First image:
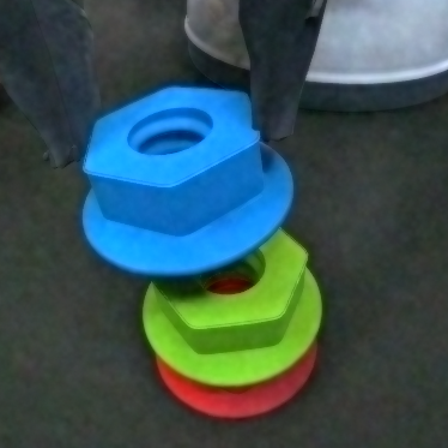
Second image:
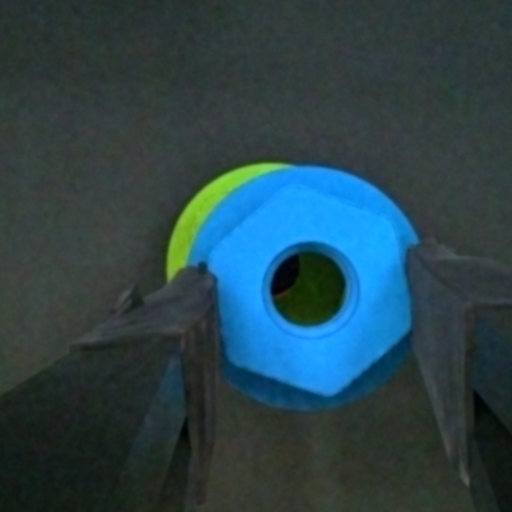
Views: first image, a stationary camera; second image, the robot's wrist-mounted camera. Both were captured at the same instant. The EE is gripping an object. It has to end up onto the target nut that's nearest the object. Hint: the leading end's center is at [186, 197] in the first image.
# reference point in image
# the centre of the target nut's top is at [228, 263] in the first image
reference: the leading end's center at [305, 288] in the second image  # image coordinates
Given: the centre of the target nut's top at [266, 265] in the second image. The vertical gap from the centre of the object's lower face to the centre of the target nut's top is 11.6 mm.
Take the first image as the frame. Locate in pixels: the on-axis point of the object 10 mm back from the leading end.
[173, 146]

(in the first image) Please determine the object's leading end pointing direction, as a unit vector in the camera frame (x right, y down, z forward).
[0.18, 0.74, 0.64]

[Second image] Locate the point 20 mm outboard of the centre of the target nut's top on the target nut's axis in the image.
[256, 260]

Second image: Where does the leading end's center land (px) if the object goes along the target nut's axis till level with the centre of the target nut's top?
[308, 289]

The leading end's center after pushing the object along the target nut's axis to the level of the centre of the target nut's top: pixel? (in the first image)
[194, 246]

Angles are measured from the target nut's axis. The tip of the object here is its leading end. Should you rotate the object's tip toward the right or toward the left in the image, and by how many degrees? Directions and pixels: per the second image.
Toward the right, 4°

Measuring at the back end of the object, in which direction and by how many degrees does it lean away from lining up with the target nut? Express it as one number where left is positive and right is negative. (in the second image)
-4°

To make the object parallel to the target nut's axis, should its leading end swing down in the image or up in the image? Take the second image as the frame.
down

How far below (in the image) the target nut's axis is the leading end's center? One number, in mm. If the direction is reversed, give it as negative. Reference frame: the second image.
3.6

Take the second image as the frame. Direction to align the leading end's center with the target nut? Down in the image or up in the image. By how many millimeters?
up, 3.6 mm
